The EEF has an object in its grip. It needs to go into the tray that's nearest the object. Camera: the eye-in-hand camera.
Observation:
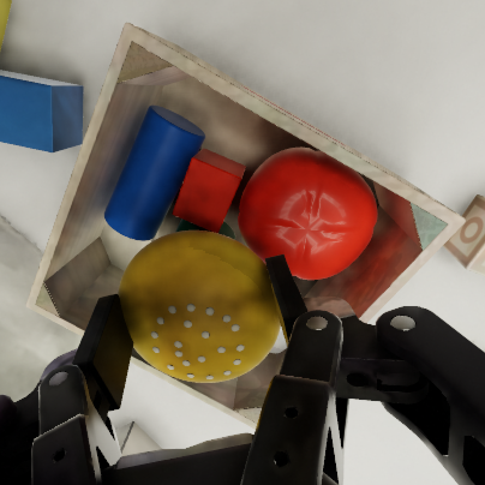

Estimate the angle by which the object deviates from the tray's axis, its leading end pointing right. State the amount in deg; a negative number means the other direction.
0
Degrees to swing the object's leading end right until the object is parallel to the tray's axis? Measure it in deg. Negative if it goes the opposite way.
0
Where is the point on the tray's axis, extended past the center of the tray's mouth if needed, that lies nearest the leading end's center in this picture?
[207, 274]
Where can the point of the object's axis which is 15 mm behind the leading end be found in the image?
[193, 323]
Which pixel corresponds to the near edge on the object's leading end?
[225, 234]
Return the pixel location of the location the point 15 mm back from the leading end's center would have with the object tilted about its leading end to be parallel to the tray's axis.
[193, 323]
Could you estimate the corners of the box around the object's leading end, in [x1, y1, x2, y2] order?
[126, 229, 280, 364]
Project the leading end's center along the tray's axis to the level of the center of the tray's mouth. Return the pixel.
[202, 298]
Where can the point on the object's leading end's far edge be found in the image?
[180, 359]
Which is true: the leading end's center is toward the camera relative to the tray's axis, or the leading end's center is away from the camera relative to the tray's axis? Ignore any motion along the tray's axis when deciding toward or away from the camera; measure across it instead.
away
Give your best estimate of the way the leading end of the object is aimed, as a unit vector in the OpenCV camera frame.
[0.18, -0.42, 0.89]
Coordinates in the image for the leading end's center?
[200, 302]
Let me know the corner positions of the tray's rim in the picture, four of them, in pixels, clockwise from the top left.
[132, 35], [447, 224], [259, 425], [34, 304]
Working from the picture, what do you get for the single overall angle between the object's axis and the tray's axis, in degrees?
0
